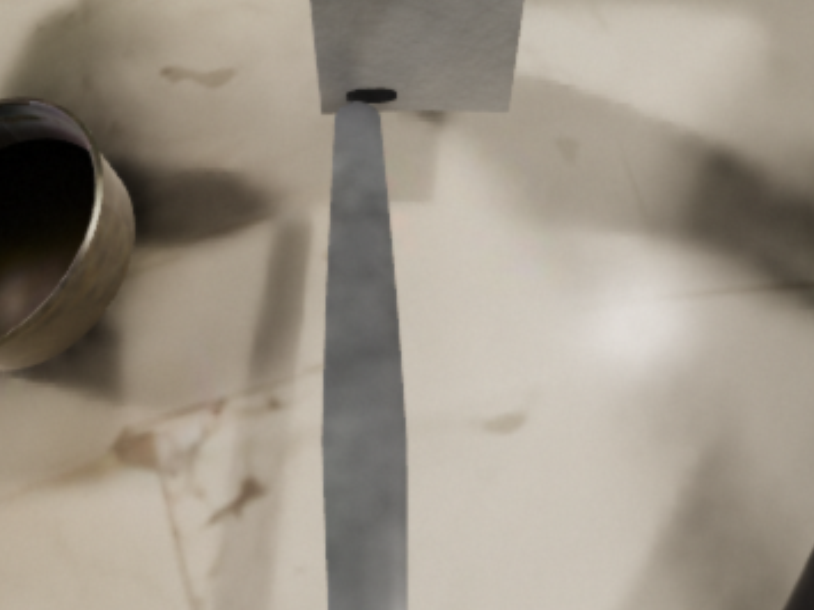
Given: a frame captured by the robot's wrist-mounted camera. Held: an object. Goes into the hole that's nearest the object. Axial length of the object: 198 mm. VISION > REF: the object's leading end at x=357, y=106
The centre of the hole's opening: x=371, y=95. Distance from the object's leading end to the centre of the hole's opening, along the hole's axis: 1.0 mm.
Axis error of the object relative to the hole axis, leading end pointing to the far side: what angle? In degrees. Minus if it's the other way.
-2

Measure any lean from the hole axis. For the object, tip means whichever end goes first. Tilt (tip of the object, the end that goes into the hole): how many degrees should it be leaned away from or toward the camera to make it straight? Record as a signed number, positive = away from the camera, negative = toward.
2°

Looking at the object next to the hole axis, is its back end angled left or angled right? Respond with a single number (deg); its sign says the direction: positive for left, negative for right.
0
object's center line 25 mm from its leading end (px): x=358, y=164
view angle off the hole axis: 32°
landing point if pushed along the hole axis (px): x=357, y=104
